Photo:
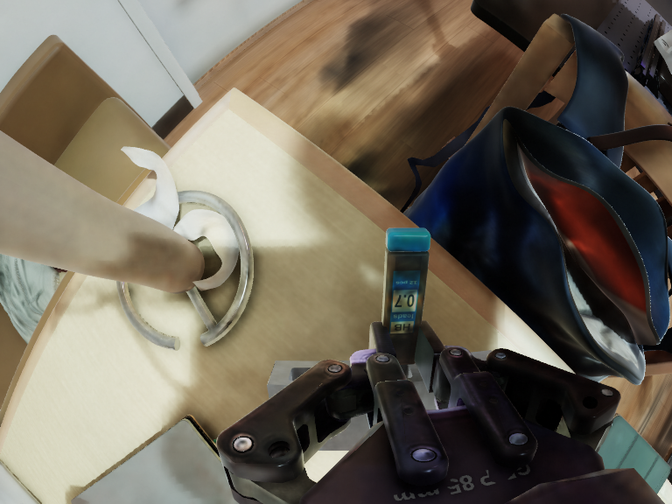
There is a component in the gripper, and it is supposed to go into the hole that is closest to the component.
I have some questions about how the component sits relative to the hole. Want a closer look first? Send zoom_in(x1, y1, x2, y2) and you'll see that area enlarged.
zoom_in(270, 210, 480, 420)
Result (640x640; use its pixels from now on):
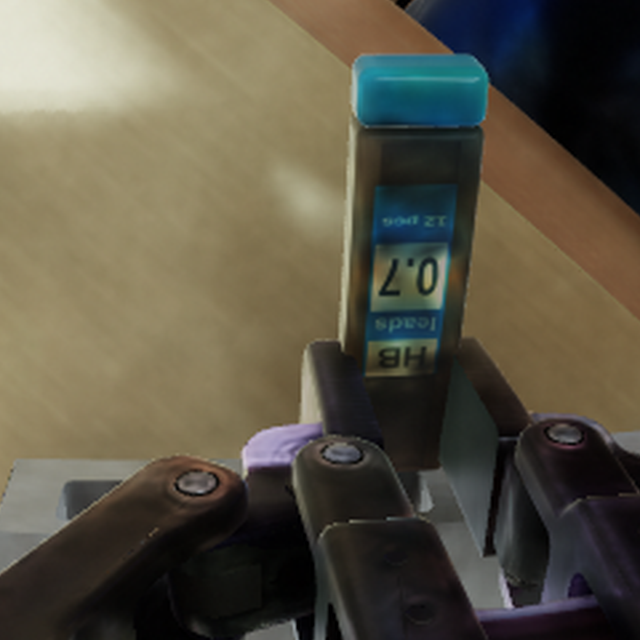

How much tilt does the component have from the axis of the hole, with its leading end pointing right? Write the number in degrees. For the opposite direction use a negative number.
-3

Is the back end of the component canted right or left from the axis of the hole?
Right

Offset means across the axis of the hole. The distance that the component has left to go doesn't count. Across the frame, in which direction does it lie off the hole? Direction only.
right

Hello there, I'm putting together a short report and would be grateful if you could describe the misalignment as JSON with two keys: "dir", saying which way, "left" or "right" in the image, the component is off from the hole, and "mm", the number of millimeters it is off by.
{"dir": "right", "mm": 3.3}

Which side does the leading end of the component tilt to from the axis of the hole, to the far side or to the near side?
Far side

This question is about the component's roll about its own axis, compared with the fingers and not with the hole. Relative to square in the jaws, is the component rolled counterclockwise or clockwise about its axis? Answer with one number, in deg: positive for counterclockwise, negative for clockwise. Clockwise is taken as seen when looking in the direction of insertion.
-1

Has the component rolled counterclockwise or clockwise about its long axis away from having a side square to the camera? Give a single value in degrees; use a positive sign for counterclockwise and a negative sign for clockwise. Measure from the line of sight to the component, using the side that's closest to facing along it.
12

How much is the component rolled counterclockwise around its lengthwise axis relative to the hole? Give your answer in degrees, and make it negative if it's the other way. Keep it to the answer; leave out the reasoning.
1
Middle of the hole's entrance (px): [365, 494]
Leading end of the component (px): [386, 459]
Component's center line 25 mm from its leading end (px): [398, 345]
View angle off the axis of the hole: 55 degrees
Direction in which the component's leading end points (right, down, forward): [0.02, 0.93, 0.38]
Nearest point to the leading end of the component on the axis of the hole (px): [367, 459]
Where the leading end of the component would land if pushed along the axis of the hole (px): [384, 493]
